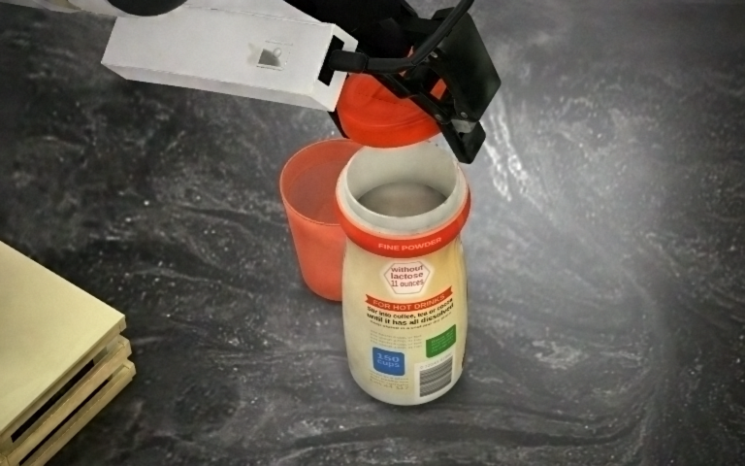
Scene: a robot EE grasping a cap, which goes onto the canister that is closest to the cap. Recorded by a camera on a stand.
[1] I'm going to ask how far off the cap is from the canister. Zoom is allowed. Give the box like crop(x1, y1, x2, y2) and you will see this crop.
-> crop(260, 0, 550, 290)
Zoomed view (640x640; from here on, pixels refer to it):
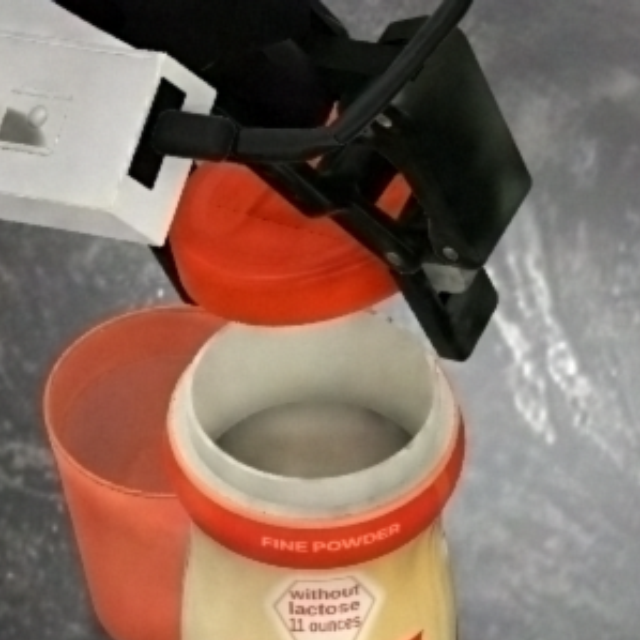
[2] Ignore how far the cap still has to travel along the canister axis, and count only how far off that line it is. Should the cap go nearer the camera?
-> Yes
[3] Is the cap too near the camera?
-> No
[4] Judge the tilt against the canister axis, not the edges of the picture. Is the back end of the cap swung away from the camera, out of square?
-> Yes
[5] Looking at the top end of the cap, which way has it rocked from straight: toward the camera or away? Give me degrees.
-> Away from the camera, 9°
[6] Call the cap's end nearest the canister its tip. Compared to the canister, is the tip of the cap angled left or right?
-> Right.
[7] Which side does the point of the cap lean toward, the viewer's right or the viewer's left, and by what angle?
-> The viewer's right, 13°
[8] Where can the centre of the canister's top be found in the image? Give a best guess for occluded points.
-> [312, 389]
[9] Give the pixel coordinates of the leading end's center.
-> [322, 232]
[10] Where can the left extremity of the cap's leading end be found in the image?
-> [177, 265]
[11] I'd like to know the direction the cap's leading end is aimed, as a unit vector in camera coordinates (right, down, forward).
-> [0.26, 0.74, 0.61]
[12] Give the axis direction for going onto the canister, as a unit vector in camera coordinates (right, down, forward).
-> [0.04, 0.67, 0.74]
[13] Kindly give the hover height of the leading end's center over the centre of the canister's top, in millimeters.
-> 32
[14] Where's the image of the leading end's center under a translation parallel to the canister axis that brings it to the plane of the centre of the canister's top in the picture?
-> [324, 322]
